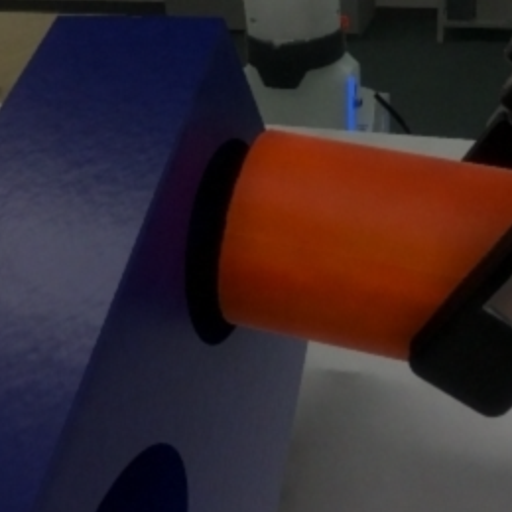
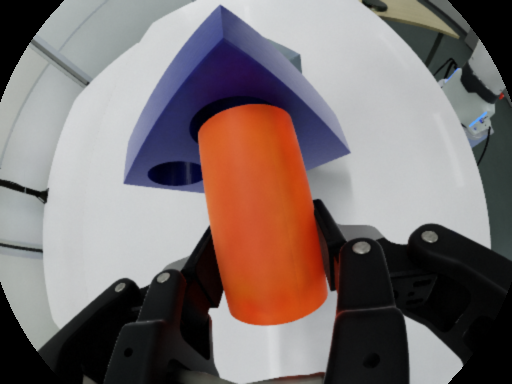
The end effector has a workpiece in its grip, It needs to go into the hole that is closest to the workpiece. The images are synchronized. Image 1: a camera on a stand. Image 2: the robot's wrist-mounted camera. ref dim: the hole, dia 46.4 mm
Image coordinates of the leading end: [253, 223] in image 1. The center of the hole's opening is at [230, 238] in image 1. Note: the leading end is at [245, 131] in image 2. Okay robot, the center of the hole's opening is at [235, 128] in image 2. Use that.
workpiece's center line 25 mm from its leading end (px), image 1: [357, 243]
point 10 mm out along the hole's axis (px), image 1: [271, 242]
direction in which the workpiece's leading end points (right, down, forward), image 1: [-0.98, -0.16, 0.14]
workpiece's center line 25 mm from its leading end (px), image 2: [255, 180]
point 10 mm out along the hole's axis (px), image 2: [238, 145]
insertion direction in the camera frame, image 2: [-0.16, -0.95, 0.26]
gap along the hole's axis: 4.0 mm
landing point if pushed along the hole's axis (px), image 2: [244, 124]
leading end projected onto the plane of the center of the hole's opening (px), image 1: [237, 222]
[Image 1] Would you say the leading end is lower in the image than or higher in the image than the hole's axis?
higher
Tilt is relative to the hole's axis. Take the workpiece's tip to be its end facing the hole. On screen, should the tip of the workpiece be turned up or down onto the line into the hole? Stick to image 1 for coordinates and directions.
down
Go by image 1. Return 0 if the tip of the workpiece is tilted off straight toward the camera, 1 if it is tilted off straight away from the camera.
0
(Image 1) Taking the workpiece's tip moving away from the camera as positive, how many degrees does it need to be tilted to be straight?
4°
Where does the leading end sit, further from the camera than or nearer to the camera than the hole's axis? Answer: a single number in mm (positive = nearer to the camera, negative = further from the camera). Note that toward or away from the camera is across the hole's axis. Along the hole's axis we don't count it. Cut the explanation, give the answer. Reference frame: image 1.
-3.2
